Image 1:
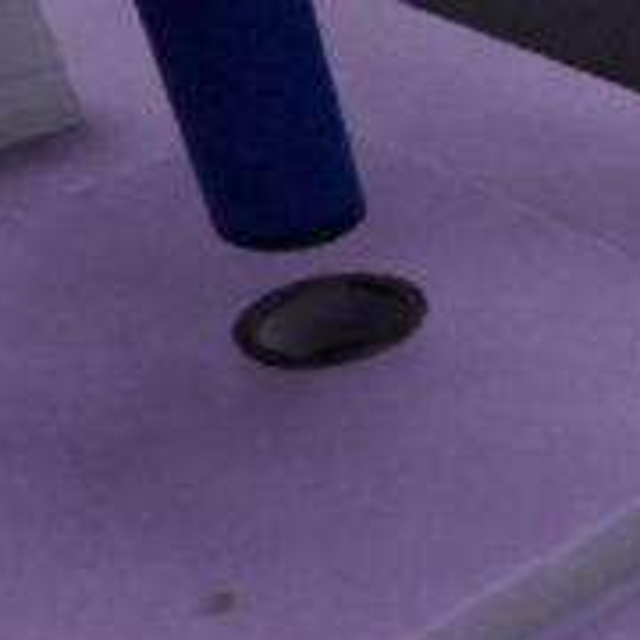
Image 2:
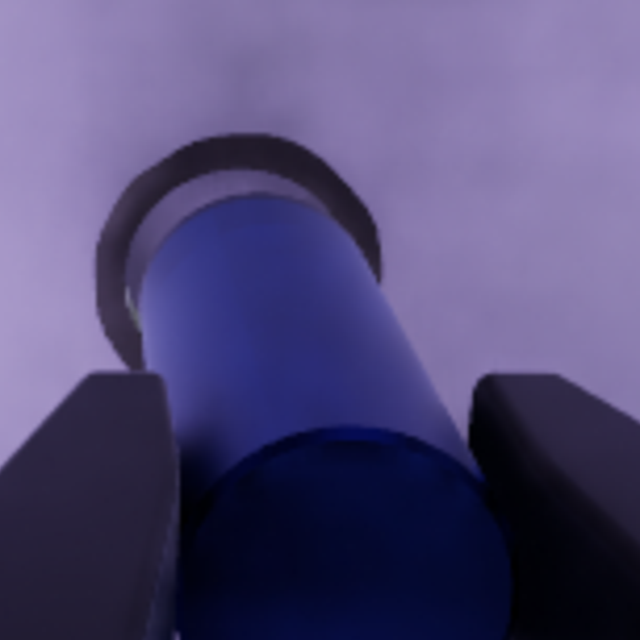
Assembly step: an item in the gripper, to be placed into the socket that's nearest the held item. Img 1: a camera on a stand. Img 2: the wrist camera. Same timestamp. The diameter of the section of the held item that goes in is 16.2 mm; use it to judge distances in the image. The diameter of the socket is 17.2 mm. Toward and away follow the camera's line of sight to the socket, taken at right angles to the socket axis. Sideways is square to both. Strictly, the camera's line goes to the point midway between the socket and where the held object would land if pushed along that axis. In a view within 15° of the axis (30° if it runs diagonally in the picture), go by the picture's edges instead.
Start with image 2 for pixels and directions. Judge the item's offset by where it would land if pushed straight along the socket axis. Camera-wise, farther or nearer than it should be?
Nearer
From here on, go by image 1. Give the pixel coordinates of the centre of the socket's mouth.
[331, 317]
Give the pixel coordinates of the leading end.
[291, 219]
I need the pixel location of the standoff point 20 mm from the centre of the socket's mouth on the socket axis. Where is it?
[277, 147]
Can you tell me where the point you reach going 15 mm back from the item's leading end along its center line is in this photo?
[249, 80]
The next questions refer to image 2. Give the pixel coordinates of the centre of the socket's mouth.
[237, 279]
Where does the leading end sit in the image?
[255, 303]
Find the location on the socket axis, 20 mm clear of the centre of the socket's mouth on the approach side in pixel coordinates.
[265, 355]
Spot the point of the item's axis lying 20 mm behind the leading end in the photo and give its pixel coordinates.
[282, 391]
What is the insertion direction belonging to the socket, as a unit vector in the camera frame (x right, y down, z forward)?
[0.01, -0.23, 0.97]
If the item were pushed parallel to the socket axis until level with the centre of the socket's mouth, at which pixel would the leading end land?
[238, 258]
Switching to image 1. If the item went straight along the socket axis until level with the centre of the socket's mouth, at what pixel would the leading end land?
[326, 324]
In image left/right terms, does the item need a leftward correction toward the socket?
No
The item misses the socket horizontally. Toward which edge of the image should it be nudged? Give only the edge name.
right
